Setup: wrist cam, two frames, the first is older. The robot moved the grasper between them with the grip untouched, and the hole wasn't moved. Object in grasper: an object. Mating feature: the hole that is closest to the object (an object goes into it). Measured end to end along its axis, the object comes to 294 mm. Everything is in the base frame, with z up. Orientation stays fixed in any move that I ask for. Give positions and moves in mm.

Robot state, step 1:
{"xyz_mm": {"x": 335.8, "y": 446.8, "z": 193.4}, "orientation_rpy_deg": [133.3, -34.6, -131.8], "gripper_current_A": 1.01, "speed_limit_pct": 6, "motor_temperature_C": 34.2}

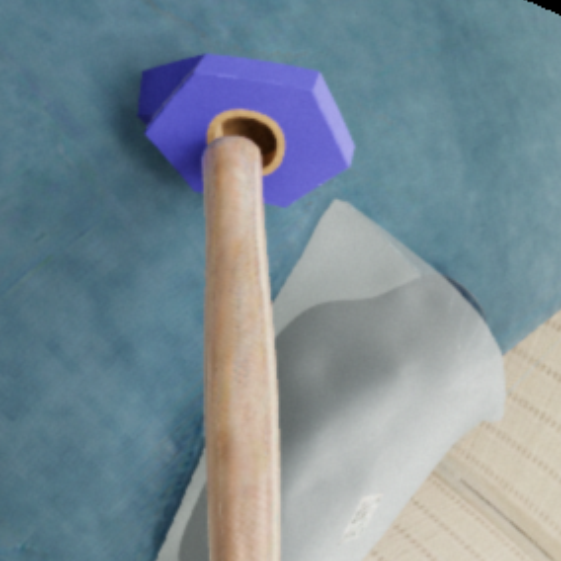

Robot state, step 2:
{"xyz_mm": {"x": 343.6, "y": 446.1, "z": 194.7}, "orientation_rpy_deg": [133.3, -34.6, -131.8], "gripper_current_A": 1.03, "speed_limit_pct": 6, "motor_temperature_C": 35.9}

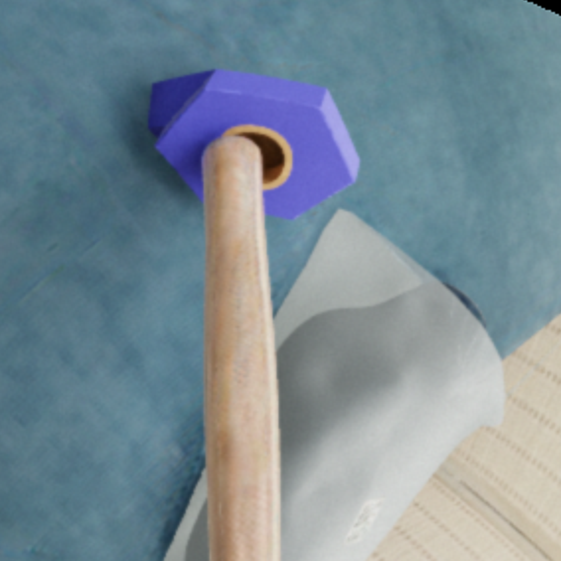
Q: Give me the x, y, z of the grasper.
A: {"x": 343.6, "y": 446.1, "z": 194.7}
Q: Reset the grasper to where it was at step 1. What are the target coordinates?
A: {"x": 335.8, "y": 446.8, "z": 193.4}
